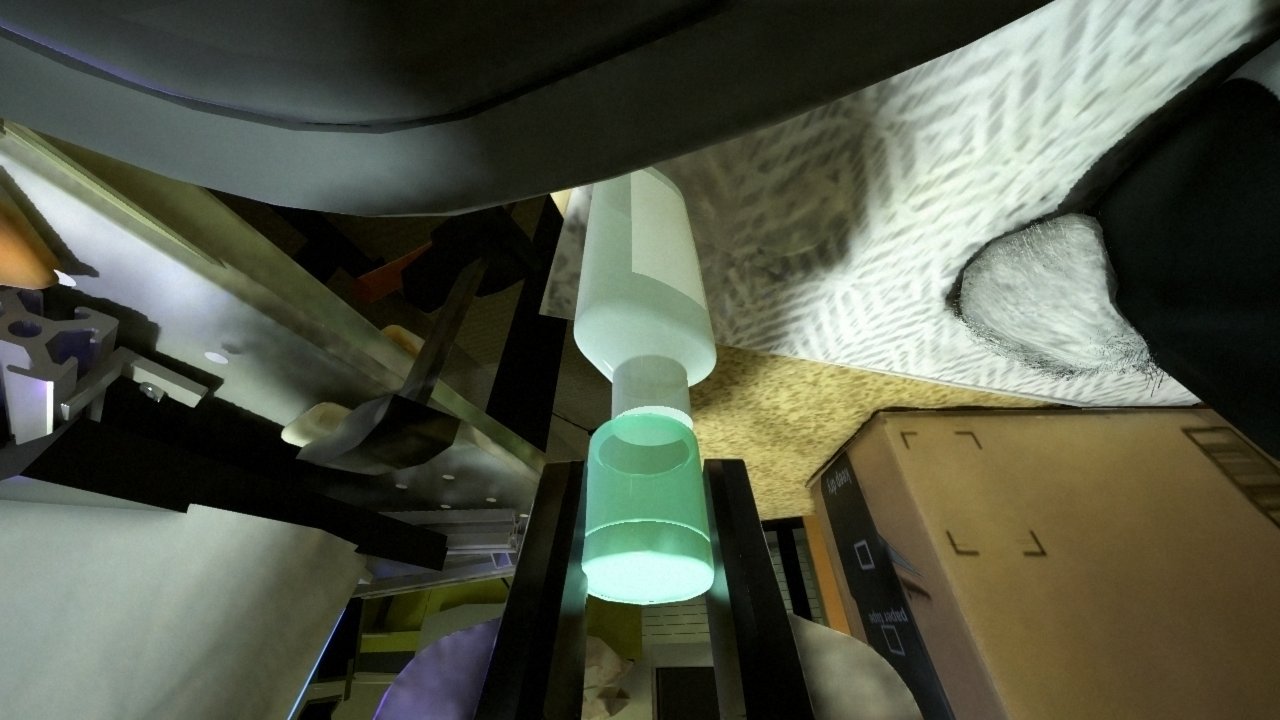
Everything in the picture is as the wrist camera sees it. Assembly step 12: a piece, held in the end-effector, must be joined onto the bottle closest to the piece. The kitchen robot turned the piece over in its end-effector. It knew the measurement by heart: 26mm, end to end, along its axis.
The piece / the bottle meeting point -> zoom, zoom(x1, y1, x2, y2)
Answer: zoom(490, 370, 800, 680)
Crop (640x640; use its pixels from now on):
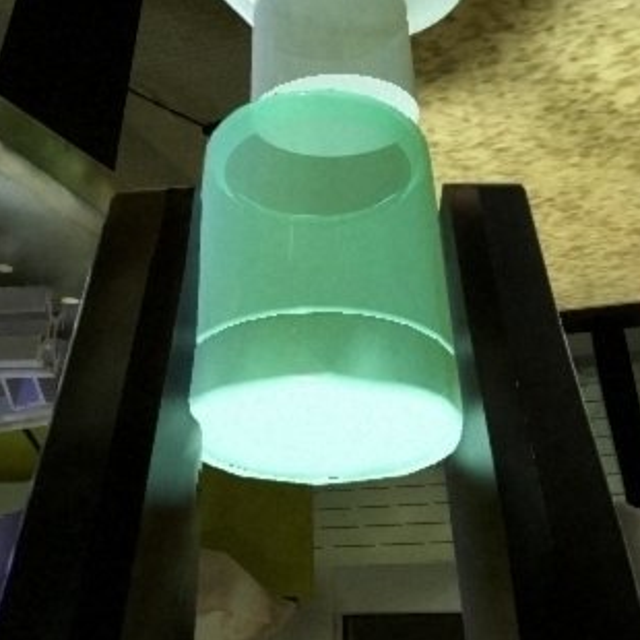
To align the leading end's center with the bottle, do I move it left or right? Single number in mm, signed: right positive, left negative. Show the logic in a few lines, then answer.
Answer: Leading end at [317, 159], bottle at [334, 118]
Gap along the axis ≈ 4.4 mm
Pushed straight on, it lands at [316, 121]
Its miss has a component of 17.9 px left
Scale that way ≈ 9.56 px/mm
Offset = 17.9 / 9.56 = 1.9 mm
=> +1.9
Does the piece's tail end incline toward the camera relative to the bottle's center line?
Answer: yes
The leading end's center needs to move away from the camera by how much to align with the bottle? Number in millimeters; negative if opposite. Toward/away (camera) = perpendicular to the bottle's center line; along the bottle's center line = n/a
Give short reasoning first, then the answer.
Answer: Leading end at [317, 159], bottle at [334, 118]
Gap along the axis ≈ 4.4 mm
Pushed straight on, it lands at [316, 121]
Its miss has a component of 1.5 px away from the camera
Scale that way ≈ 4.64 px/mm
Offset = 1.5 / 4.64 = 0.3 mm
=> -0.3
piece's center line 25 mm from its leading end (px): [320, 432]
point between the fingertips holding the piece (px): [318, 257]
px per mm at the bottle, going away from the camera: 4.7
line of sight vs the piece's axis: 55°
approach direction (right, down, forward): [-0.02, -0.78, 0.63]
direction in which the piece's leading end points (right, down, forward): [0.00, -0.66, 0.75]
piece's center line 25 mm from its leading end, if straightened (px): [325, 445]
